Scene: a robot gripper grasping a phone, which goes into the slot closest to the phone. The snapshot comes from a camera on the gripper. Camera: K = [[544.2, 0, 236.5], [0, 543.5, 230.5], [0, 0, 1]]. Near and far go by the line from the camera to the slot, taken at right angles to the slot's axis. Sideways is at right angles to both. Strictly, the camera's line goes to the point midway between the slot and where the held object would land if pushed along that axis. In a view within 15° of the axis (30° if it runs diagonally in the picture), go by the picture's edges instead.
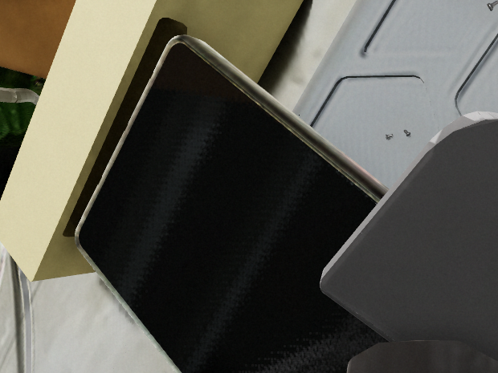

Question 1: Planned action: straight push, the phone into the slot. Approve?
Yes. It's lined up and straight, so slide it straight in.
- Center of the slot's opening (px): (121, 138)
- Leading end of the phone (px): (128, 144)
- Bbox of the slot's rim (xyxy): [60, 15, 190, 237]
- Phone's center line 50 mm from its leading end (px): (230, 249)
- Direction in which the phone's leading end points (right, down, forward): [-0.64, -0.64, 0.43]
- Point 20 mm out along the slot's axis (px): (159, 175)
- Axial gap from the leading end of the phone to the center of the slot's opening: 0.33 cm
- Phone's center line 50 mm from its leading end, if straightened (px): (233, 246)
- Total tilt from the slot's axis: 1°
